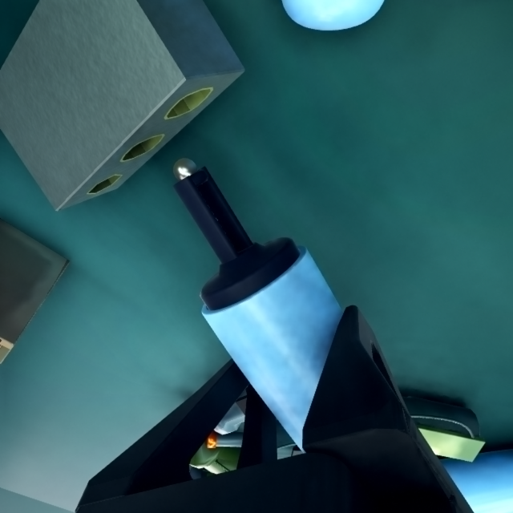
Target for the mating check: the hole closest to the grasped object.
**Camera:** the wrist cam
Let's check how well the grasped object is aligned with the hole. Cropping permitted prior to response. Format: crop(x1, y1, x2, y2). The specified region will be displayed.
crop(100, 60, 280, 240)
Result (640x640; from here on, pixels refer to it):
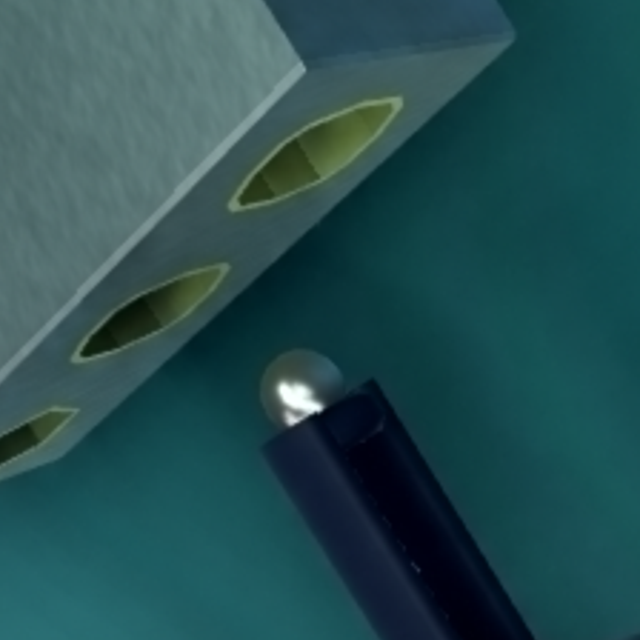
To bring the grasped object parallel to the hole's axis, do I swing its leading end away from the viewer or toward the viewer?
Away
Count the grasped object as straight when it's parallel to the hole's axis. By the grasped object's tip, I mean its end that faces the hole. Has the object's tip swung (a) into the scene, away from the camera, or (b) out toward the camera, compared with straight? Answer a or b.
b
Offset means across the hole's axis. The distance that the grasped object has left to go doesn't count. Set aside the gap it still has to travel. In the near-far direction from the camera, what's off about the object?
It's too near the camera.
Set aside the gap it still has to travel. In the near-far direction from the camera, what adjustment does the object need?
Move it farther from the camera.
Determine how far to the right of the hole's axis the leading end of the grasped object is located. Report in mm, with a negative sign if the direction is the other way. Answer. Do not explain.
8
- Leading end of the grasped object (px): (280, 355)
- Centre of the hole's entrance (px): (150, 313)
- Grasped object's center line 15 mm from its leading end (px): (372, 502)
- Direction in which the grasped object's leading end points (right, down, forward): [-0.52, -0.84, -0.19]
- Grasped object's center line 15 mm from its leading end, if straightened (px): (373, 501)
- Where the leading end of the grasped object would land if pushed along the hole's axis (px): (221, 263)
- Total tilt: 6°
